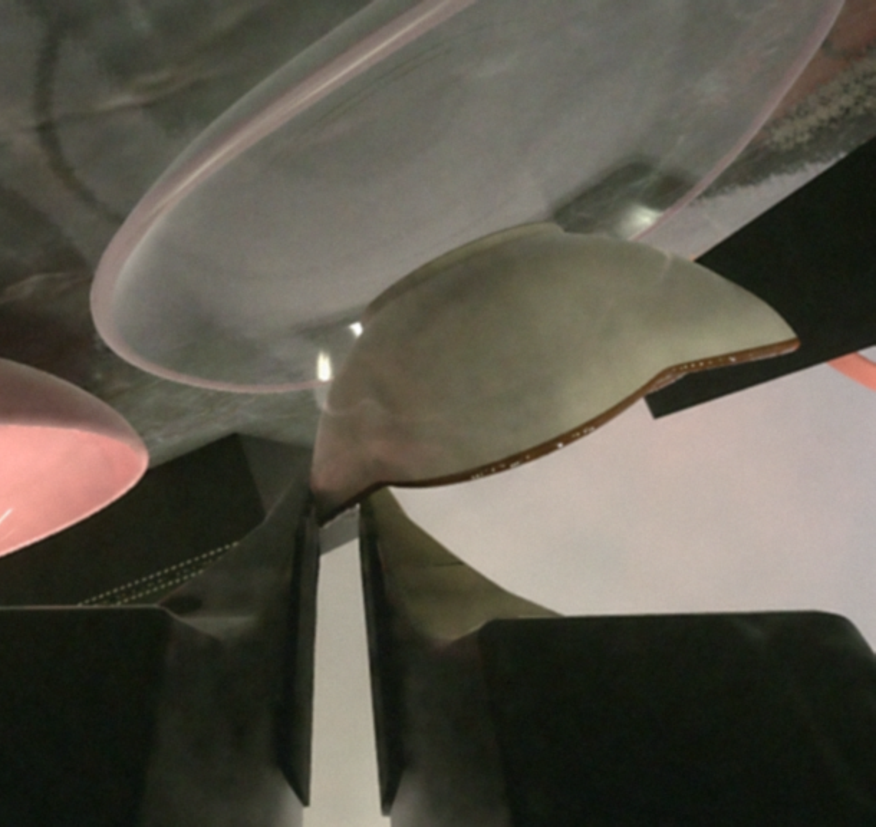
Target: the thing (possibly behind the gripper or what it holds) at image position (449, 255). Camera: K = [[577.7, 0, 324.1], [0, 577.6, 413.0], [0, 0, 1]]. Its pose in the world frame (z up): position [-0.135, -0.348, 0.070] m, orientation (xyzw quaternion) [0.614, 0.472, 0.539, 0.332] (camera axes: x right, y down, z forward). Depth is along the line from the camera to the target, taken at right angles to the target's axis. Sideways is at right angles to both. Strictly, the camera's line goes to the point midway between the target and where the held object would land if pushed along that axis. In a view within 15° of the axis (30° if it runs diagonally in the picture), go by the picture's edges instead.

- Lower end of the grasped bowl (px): [456, 280]
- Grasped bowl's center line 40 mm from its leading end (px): [525, 435]
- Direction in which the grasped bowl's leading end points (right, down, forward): [-0.37, -0.92, 0.13]
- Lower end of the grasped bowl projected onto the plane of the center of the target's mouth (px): [450, 267]
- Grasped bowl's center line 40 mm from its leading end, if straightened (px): [526, 435]
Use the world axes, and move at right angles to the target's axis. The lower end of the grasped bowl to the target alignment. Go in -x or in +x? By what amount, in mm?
-x, 7.5 mm
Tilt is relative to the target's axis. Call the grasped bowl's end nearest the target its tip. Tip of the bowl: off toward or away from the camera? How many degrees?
Toward, 4°
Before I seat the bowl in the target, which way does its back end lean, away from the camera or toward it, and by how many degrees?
Away from the camera, by 4 degrees.
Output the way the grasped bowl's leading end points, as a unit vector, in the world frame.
[-0.06, -0.02, -1.00]
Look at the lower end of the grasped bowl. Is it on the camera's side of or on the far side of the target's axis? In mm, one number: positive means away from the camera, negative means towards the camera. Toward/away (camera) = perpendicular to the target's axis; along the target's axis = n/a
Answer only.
7.8
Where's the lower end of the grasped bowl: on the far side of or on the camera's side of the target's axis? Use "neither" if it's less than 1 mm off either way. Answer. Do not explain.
Far side
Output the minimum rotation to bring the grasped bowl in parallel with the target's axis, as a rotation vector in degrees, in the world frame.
[1, -4, 0]
